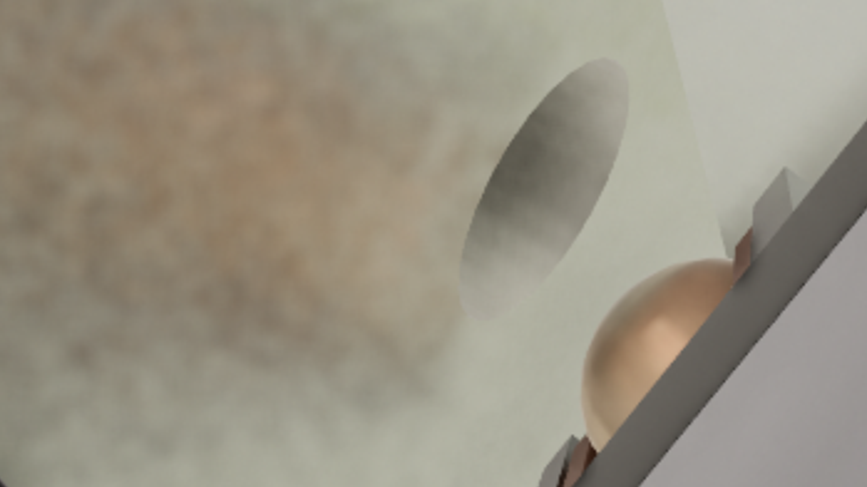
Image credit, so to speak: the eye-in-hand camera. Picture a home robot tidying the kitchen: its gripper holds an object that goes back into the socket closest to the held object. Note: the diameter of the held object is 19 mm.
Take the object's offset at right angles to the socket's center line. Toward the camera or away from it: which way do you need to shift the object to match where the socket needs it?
Toward

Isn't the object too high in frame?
No

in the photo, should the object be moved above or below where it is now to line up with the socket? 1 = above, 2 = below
1

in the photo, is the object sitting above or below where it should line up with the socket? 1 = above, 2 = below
2

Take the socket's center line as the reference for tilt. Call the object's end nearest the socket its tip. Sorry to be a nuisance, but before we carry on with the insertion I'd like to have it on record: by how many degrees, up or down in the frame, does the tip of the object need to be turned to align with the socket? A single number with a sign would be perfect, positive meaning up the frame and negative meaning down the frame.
-13°

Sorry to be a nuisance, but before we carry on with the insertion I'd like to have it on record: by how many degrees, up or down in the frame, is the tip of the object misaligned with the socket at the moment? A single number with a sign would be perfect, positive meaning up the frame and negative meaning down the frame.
+13°

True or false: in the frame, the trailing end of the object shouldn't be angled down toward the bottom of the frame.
True
